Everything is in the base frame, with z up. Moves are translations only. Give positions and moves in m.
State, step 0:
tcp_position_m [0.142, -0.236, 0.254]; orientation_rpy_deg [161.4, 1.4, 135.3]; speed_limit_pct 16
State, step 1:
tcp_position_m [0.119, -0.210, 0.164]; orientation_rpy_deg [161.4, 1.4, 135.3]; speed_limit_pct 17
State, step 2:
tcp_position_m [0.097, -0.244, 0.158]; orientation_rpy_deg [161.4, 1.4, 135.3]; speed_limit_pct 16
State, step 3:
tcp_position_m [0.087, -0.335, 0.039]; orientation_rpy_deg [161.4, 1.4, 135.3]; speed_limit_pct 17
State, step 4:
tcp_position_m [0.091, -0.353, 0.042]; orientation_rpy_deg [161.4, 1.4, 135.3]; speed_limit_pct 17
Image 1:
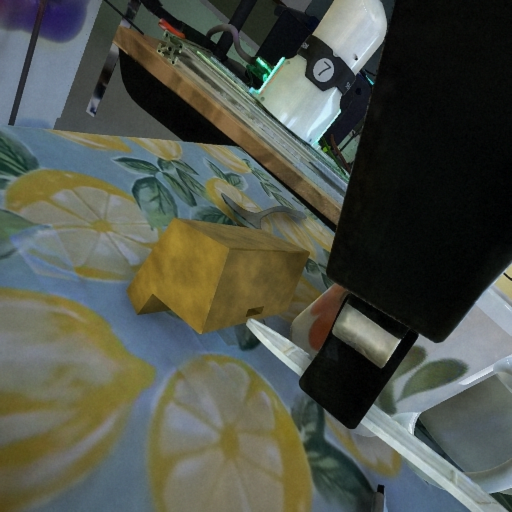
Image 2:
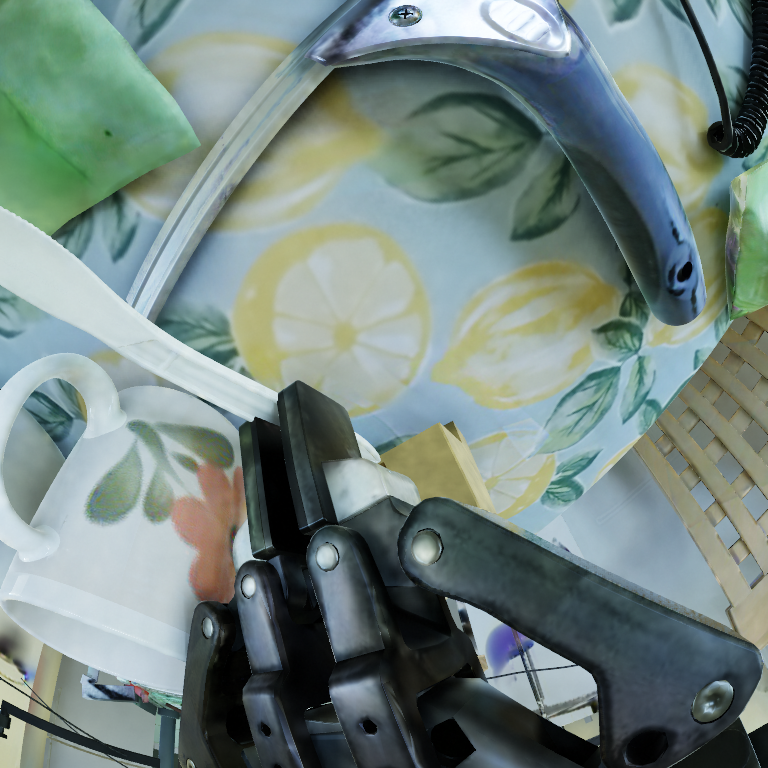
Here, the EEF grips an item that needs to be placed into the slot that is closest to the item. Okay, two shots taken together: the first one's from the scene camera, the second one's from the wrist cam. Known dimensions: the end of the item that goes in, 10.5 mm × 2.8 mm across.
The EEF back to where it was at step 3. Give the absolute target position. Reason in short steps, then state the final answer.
Now at [0.091, -0.353, 0.042]
Move by [-0.004, 0.018, -0.003]
x: 0.091 - 0.004 = 0.087
y: -0.353 + 0.018 = -0.335
z: 0.042 - 0.003 = 0.039
Final answer: [0.087, -0.335, 0.039]
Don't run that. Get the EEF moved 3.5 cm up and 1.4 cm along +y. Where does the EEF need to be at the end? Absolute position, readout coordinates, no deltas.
[0.091, -0.339, 0.077]
